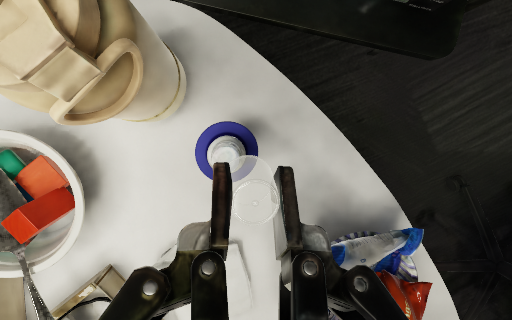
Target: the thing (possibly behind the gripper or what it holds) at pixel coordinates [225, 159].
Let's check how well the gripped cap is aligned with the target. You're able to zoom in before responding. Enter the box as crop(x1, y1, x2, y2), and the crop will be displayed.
crop(200, 120, 310, 230)
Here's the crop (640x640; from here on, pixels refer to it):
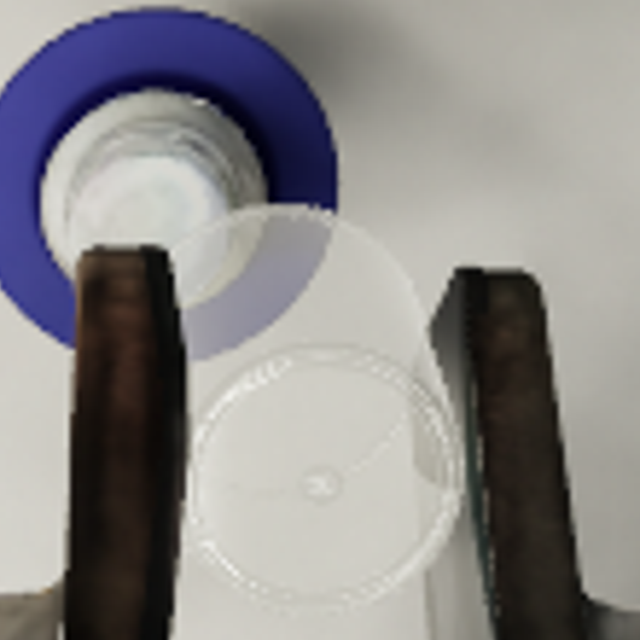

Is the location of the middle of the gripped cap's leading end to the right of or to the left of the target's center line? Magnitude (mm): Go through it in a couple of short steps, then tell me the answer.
Leading end at (276, 353), target at (149, 232)
Gap along the axis ≈ 32.8 mm
Pushed straight on, it lands at (258, 298)
Its miss has a component of 108.0 px to the right
Scale that way ≈ 9.27 px/mm
Offset = 108.0 / 9.27 = 11.7 mm
So: 11.7 mm right

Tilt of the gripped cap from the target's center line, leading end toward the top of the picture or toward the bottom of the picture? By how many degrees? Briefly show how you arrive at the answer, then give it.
Leading end at (276, 353)
30 mm back along its center line: (316, 471)
If it were straight, that would be at (301, 429)
The difference has a component of 42.7 px toward the bottom of the picture
At about 13.57 px/mm, that's 42.7 / 13.57 = 3.1 mm
Its tail end leans asin(3.1 / 30) = 6° that way, so its leading end points toward the top of the picture
So: 6 degrees up

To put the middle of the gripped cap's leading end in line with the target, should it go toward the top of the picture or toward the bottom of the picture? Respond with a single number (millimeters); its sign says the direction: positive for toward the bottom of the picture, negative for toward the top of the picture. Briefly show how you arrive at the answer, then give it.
Leading end at (276, 353), target at (149, 232)
Gap along the axis ≈ 32.8 mm
Pushed straight on, it lands at (258, 298)
Its miss has a component of 67.4 px toward the bottom of the picture
Scale that way ≈ 9.17 px/mm
Offset = 67.4 / 9.17 = 7.4 mm
So: -7.4

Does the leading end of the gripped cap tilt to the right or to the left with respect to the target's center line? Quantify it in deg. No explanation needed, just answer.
2 degrees left

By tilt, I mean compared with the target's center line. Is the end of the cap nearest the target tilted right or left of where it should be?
left

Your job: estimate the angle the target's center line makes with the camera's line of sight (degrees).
6

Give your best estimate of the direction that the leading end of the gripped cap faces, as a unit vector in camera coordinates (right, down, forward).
[-0.13, -0.21, 0.97]

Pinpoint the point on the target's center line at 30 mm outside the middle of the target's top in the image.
(144, 269)

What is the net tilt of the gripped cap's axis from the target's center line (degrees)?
6
